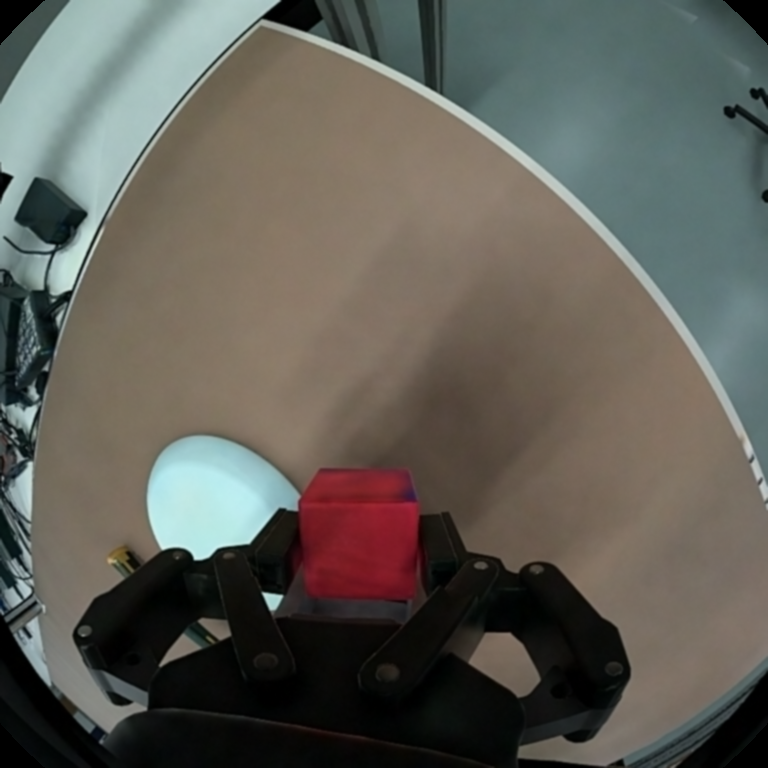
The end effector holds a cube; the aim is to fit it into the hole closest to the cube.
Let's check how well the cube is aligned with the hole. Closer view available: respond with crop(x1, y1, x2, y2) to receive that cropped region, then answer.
crop(210, 410, 470, 670)
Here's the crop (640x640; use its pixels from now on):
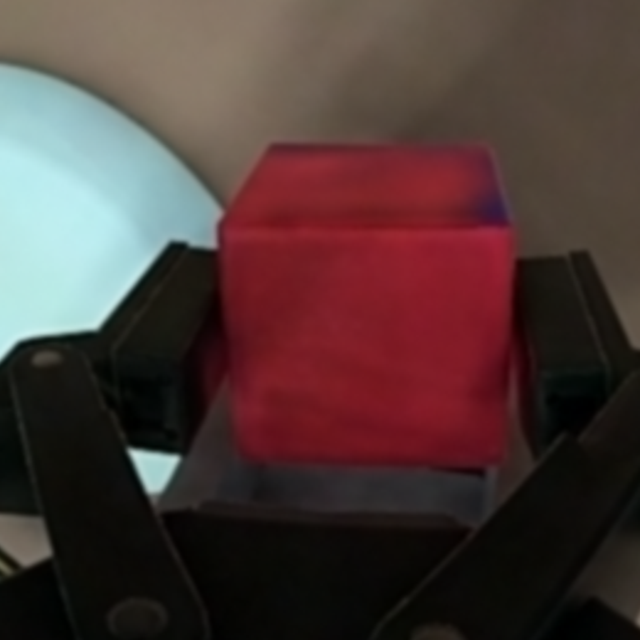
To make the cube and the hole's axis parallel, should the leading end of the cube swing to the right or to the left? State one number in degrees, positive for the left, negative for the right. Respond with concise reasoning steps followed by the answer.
Leading end at (376, 400)
30 mm back along its center line: (373, 272)
If it were straight, that would be at (390, 285)
The difference has a component of 18.8 px to the left
At about 5.24 px/mm, that's 18.8 / 5.24 = 3.6 mm
Its back end leans asin(3.6 / 30) = 7° that way, so its leading end points to the right
Answer: 7
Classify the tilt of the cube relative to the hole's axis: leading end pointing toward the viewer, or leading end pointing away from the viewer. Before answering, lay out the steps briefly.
If it were straight, the cube would be seen about 48° from end-on
It's seen about 57° from end-on
Its back end leans 57 - 48 = 9° away from the viewer, so its leading end points toward the viewer
Answer: Toward
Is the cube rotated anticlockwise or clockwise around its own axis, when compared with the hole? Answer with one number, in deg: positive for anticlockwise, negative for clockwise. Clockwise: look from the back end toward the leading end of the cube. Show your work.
Across its leading end, its midline runs from (259, 395) to (496, 399)
Matched to the hole, that would run from (262, 388) to (496, 406)
So it's rolled about 7° anticlockwise
Answer: 7
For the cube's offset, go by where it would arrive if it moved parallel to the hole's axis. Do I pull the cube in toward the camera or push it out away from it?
Pull it in toward the camera, 7.2 mm.
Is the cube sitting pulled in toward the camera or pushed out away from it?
Pushed out away from the camera, 7.2 mm.
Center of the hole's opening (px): (368, 457)
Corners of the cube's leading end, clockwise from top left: (277, 340), (488, 342), (506, 470), (235, 464)
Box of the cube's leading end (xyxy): [235, 340, 506, 470]
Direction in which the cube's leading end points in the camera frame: [0.00, 1.00, 0.03]
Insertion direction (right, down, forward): [-0.12, 0.97, 0.19]
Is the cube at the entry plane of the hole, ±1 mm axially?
No
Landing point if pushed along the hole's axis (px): (372, 434)
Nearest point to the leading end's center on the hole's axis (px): (372, 422)
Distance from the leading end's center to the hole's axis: 7.2 mm
